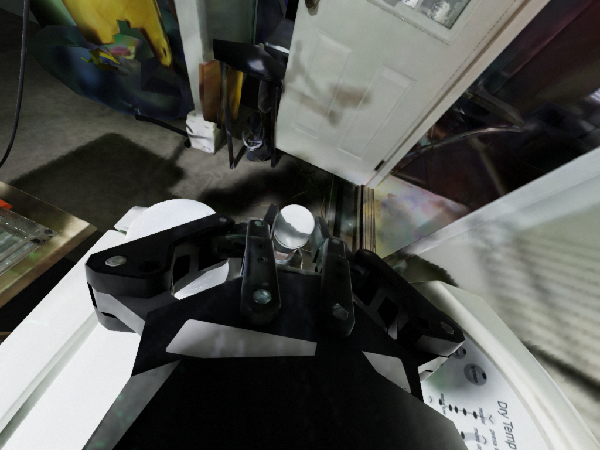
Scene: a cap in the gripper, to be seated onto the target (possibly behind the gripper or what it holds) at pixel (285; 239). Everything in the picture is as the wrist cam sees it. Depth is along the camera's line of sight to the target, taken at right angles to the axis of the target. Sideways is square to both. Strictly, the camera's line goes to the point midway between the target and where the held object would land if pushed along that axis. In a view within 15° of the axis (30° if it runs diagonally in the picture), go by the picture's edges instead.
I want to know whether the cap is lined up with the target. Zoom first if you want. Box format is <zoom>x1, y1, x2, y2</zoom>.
<zoom>250, 200, 350, 300</zoom>
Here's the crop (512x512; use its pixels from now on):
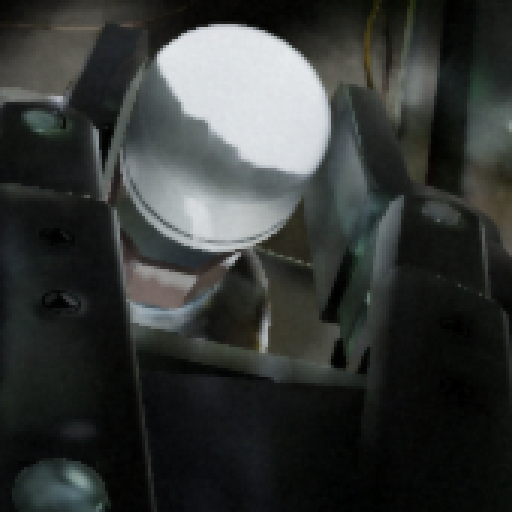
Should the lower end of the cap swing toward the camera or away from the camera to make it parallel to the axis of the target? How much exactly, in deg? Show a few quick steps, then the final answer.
Lower end at (214, 161)
20 mm back along its center line: (240, 109)
If it were straight, that would be at (246, 101)
The difference has a component of 9.4 px toward the camera
At about 5.58 px/mm, that's 9.4 / 5.58 = 1.7 mm
Its upper end leans asin(1.7 / 20) = 5° that way, so its lower end points away from the camera
Final answer: 5° toward
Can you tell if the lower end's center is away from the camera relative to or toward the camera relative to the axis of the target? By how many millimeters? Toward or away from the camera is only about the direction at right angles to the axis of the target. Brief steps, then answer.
Lower end at (214, 161), target at (180, 204)
Gap along the axis ≈ 6.5 mm
Pushed straight on, it lands at (205, 178)
Its miss has a component of 34.7 px away from the camera
Scale that way ≈ 5.22 px/mm
Offset = 34.7 / 5.22 = 6.6 mm
Final answer: 6.6 mm away
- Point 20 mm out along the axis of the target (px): (208, 150)
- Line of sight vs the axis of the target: 27°
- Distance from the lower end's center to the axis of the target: 6.9 mm
